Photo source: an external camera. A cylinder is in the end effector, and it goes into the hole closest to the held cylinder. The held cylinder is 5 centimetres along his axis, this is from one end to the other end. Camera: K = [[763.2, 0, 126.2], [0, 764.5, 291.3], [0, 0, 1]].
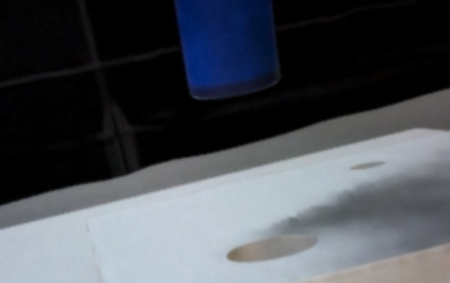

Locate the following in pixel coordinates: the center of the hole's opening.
[271, 247]
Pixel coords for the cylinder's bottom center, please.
[235, 88]
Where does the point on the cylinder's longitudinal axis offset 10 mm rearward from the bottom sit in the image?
[226, 30]
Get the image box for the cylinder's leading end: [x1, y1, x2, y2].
[190, 76, 280, 100]
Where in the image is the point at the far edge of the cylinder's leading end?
[234, 80]
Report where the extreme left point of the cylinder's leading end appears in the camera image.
[190, 96]
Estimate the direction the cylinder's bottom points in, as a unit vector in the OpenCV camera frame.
[0.20, 0.90, 0.39]
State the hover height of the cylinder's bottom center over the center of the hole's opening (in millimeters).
30 mm
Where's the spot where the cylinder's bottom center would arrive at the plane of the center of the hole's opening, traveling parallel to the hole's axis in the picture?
[264, 245]
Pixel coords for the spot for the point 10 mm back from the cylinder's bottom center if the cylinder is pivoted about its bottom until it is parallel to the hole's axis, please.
[224, 30]
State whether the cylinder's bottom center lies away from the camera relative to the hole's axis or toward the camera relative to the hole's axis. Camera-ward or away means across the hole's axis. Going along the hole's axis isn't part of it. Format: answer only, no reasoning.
Away
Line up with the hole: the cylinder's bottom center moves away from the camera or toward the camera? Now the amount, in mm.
Toward, 2 mm
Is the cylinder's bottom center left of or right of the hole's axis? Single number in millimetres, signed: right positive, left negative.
-1
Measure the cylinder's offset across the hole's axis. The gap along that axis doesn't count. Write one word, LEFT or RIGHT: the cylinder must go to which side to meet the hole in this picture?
RIGHT
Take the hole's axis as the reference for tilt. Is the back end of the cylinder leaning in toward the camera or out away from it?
toward
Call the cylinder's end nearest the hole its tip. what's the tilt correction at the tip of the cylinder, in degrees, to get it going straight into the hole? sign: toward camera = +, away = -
+8°
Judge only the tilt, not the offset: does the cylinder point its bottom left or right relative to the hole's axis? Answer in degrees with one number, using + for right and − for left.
-2
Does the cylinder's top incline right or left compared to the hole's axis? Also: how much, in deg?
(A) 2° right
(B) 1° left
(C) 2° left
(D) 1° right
A
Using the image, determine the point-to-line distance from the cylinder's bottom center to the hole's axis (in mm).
3 mm
